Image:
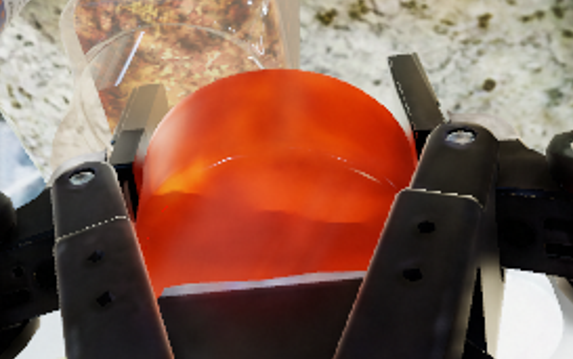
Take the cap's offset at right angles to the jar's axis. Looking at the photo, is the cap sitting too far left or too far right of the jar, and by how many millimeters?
Too far right, 25 mm
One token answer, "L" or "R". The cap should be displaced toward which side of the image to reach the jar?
L
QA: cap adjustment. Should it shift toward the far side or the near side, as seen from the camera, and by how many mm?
Far side, 6 mm
